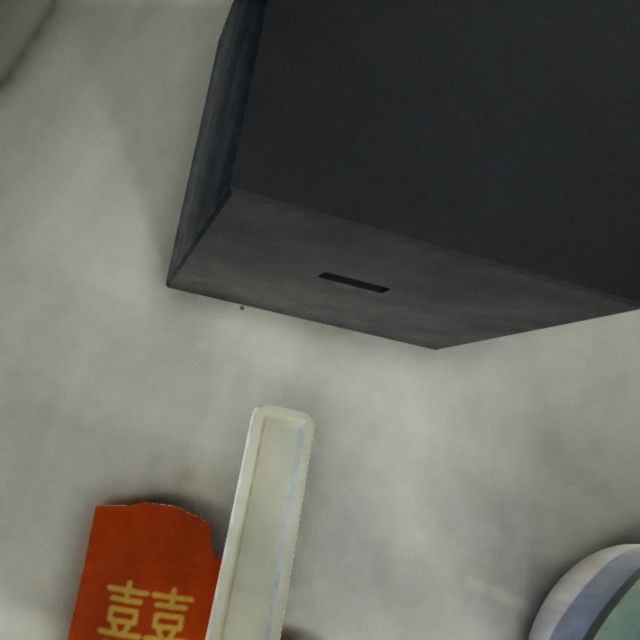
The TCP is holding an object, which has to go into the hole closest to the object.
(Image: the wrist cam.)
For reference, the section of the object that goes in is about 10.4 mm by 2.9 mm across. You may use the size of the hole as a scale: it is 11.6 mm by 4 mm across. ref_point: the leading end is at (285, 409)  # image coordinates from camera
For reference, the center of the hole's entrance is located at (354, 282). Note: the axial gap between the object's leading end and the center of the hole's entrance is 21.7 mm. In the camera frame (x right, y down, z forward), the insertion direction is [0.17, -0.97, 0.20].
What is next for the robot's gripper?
Swing the object's back end 3 degrees to the far side, pivoting on its leading end. Twist it 5 degrees clockwise, as seen from its back end. Move the object 7.3 mm right. Then push it straight in.

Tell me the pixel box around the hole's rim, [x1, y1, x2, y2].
[316, 271, 392, 293]

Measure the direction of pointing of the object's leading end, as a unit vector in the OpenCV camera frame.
[0.17, -0.95, 0.25]

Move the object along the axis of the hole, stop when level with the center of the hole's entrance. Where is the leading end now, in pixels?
(309, 274)

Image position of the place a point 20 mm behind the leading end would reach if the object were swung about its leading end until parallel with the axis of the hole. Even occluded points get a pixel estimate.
(261, 543)
